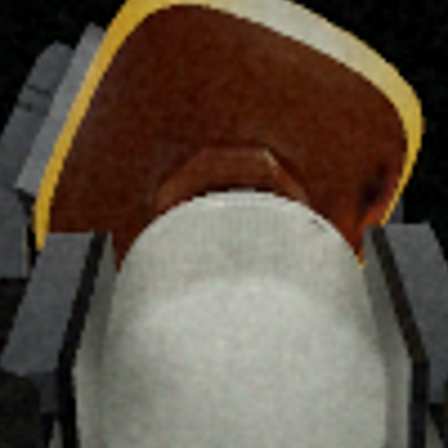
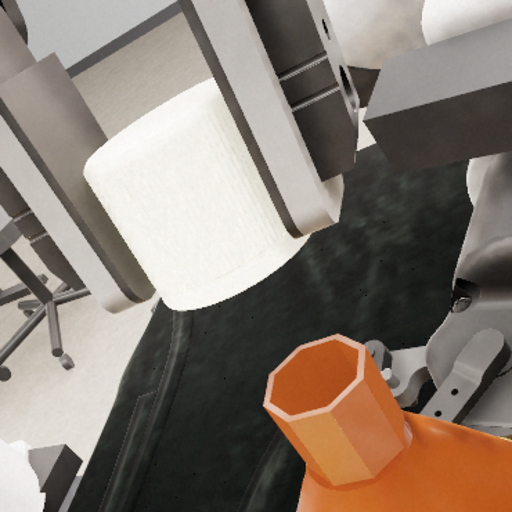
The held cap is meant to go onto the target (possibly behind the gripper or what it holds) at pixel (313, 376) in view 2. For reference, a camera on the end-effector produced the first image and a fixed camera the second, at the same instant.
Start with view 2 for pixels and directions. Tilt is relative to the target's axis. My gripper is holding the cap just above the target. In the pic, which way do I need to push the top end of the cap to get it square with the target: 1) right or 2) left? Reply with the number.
2

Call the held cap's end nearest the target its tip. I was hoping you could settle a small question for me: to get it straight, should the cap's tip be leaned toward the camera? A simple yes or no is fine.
No

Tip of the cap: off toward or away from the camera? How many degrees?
Toward, 7°

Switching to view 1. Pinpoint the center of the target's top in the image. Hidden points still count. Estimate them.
(234, 253)

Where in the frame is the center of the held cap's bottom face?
(240, 312)

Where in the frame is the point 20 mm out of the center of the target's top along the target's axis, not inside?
(237, 291)

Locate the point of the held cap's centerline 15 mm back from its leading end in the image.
(242, 370)

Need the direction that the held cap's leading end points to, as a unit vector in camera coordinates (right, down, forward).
[-0.03, -0.28, 0.96]

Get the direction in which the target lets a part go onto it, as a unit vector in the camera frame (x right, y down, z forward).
[-0.04, -0.14, 0.99]

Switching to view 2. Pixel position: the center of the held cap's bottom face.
(237, 259)

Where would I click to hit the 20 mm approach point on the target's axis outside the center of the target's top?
(266, 302)

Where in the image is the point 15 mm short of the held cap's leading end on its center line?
(193, 179)

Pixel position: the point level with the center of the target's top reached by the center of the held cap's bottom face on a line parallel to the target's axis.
(312, 376)

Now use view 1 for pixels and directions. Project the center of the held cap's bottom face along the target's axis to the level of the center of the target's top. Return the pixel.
(235, 252)
